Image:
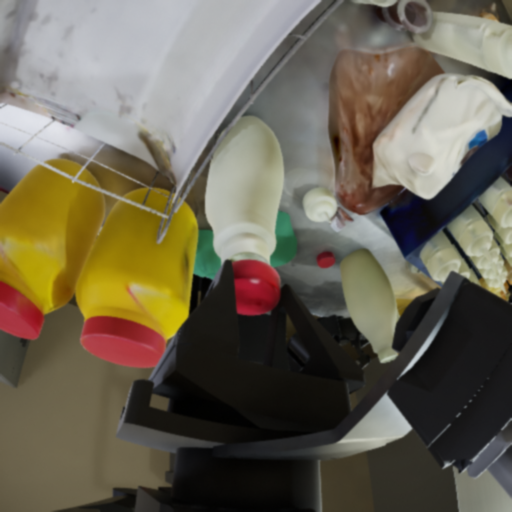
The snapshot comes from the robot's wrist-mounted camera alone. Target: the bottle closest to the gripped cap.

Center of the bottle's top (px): (245, 268)
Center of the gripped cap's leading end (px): (249, 281)
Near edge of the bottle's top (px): (244, 252)
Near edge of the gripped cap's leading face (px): (249, 259)
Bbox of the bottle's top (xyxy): [221, 252, 270, 283]
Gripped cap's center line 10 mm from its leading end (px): (249, 293)
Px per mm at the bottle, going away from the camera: 0.9
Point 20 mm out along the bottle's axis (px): (247, 293)
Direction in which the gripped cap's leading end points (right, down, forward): [0.04, -0.67, 0.74]
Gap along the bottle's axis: 14 mm
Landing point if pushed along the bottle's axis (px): (248, 264)
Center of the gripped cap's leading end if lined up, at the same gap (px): (246, 285)

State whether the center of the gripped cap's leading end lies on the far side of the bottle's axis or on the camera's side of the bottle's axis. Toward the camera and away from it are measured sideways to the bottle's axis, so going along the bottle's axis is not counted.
Camera's side

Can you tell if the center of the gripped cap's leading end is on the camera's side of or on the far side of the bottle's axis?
Camera's side

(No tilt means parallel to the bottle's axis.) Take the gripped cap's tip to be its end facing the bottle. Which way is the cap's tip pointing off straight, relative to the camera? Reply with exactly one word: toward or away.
away

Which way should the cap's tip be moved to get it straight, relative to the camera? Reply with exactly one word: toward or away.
toward

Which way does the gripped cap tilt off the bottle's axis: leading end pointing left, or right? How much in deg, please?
Right, 6°

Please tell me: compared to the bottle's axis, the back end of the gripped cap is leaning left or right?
Left
